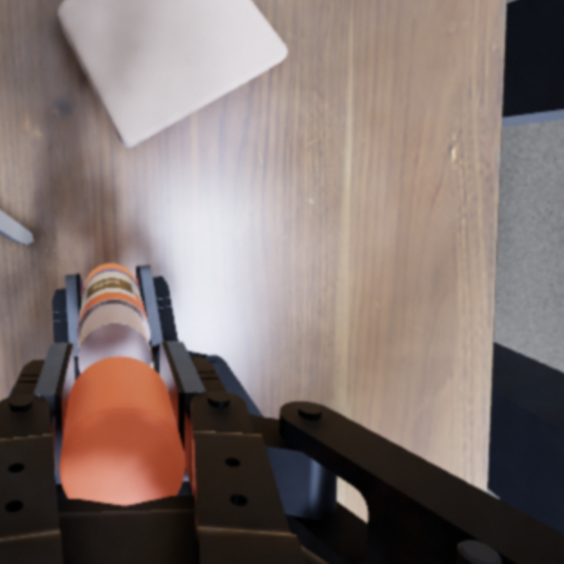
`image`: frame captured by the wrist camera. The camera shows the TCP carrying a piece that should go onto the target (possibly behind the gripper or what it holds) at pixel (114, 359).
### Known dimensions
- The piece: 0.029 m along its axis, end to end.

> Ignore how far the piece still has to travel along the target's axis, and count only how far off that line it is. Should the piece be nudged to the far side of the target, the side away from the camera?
No
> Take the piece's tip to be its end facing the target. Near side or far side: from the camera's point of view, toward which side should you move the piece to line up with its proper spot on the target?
Near side
